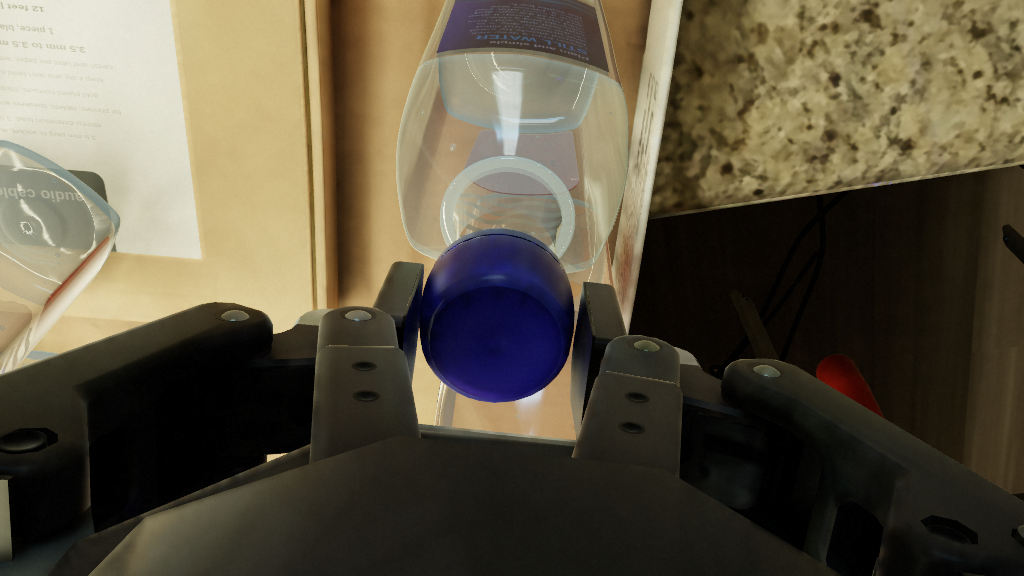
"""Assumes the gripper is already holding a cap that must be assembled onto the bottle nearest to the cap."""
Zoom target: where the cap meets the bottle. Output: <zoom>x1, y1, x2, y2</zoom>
<zoom>370, 110, 620, 360</zoom>
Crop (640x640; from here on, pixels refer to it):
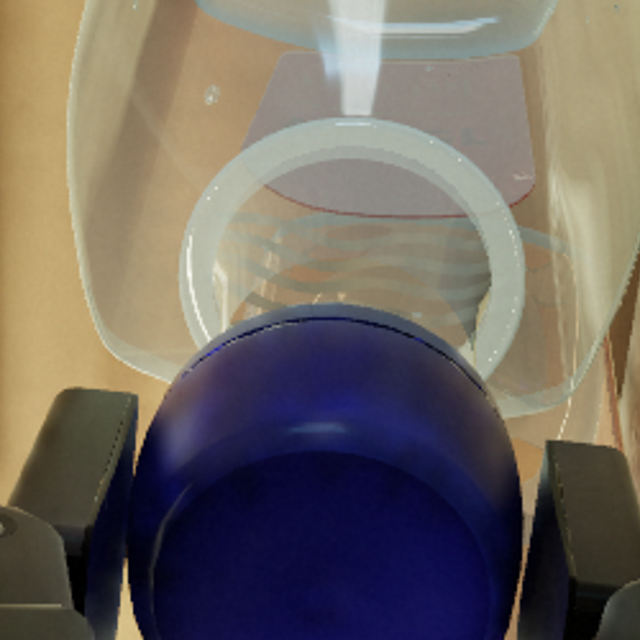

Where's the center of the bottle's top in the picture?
(345, 374)

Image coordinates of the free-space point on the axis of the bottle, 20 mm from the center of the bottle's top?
(337, 491)

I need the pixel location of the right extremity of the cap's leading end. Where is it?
(510, 476)

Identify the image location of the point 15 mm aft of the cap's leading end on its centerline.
(324, 553)

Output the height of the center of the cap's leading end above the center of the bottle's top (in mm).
14.6

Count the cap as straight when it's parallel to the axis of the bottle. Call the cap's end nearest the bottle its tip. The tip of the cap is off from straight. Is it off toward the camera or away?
away

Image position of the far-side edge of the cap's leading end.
(318, 617)

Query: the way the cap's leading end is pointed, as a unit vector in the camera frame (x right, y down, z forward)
[0.02, -0.46, 0.89]

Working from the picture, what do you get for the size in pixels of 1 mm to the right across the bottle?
11.3

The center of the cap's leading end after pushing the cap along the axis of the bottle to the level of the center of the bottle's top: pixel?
(336, 379)

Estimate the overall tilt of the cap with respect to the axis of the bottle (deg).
3
